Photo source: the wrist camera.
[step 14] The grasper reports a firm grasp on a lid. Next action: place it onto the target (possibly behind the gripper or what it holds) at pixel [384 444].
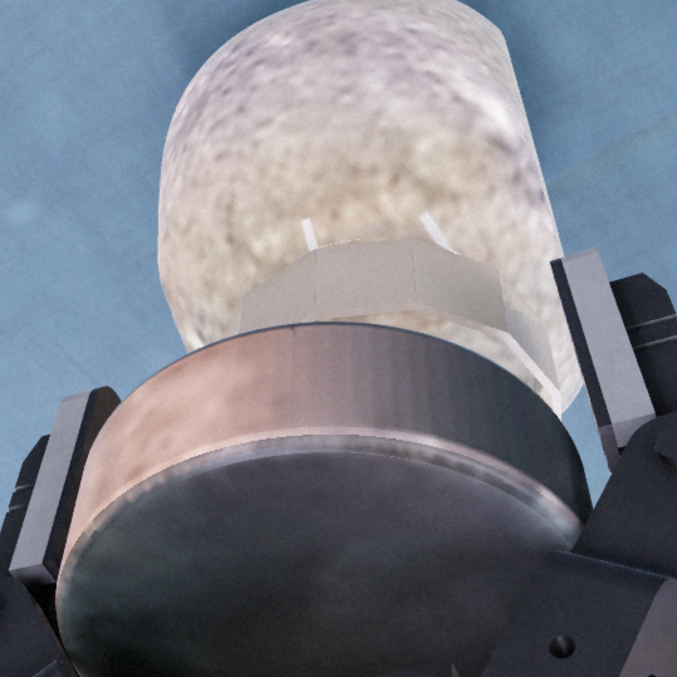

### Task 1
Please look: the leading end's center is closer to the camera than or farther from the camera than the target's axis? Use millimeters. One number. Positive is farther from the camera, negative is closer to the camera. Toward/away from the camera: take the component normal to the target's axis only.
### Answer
-19.4

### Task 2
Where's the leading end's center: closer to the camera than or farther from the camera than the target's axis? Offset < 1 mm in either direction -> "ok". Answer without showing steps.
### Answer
closer

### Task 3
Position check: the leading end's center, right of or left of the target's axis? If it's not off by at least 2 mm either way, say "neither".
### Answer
left

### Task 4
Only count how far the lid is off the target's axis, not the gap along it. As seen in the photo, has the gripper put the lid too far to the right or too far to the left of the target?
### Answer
It has put it too far to the left.

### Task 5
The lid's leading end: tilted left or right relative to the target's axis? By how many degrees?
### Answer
0°

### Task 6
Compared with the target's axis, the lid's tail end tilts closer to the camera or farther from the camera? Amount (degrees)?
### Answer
closer, 1°

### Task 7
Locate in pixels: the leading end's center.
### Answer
[333, 512]

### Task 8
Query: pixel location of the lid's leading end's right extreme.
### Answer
[583, 509]

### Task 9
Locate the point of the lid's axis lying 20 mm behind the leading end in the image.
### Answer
[332, 638]

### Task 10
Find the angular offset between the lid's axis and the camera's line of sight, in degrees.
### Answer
47°

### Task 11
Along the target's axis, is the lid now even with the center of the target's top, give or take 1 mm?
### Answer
no

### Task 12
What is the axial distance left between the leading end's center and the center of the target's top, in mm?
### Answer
32.6 mm

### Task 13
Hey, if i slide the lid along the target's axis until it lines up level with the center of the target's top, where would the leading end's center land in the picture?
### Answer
[334, 354]
